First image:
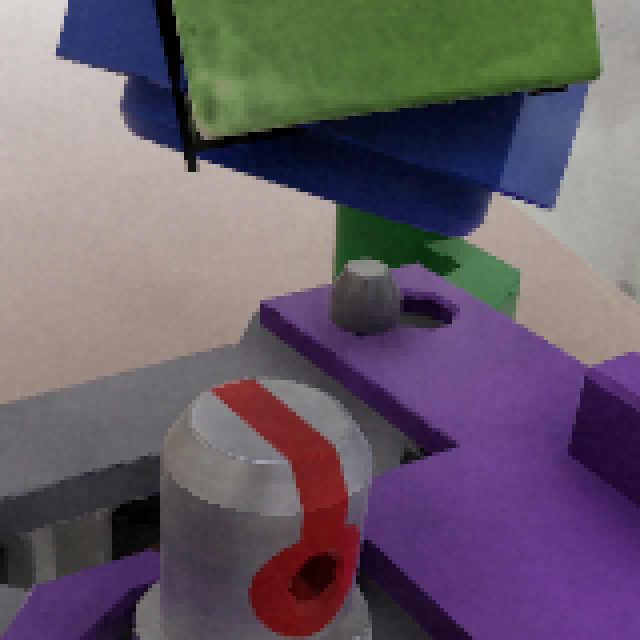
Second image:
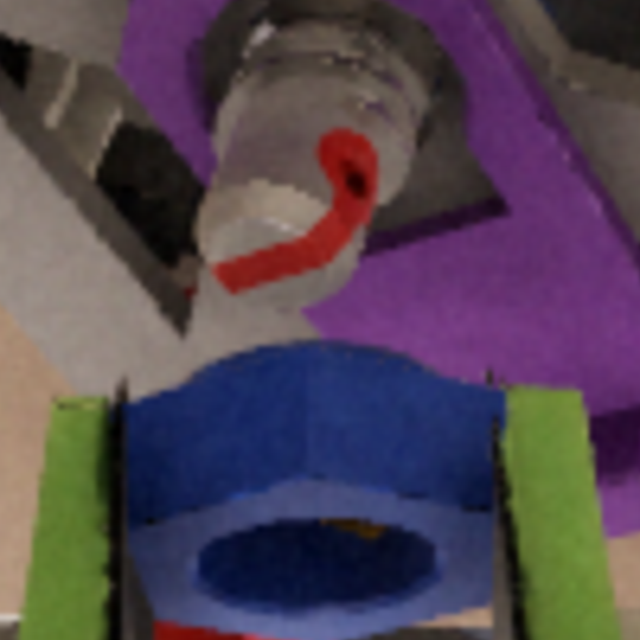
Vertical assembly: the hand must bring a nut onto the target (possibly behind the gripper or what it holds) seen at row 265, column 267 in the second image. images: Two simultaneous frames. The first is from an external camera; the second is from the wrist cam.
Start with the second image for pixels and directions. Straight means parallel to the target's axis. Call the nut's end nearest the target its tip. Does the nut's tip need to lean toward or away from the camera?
It needs to lean away from the camera.

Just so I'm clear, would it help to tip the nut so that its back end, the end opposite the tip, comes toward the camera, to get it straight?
Yes

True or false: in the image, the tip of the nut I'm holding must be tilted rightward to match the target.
True

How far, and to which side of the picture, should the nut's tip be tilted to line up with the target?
18.0° to the right

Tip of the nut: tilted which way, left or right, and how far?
18.0° to the left

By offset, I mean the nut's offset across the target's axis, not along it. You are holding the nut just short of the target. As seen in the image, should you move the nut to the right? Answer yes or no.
No
